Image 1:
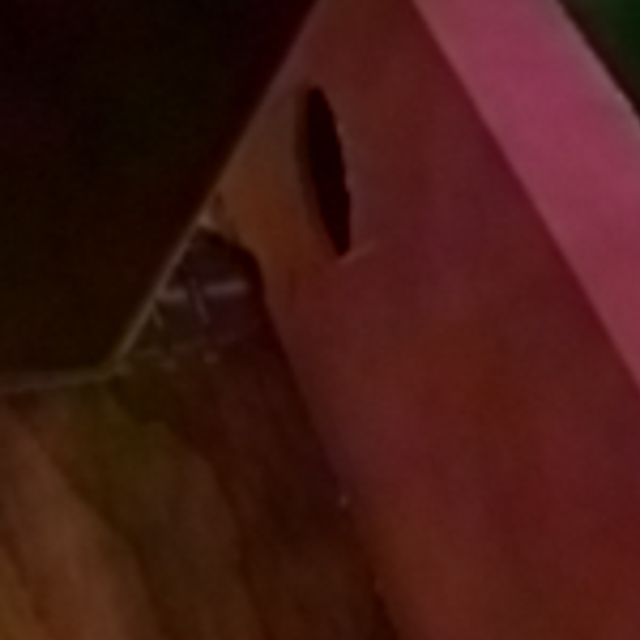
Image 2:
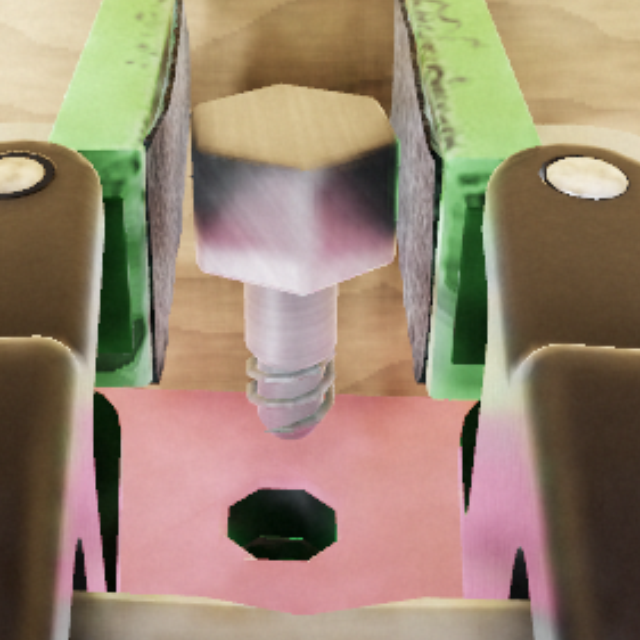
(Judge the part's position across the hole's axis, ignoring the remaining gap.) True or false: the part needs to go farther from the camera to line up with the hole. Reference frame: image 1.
False
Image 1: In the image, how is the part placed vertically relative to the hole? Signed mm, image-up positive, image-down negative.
-7 mm
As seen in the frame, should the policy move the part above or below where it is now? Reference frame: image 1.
Above
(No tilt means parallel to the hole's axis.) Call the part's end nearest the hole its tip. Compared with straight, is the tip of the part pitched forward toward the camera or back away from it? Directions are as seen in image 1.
The tip is pitched back away from the camera.
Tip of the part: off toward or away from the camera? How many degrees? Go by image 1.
Away, 3°
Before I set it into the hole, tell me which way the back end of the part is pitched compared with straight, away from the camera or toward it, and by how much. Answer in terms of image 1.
Toward the camera by 3°
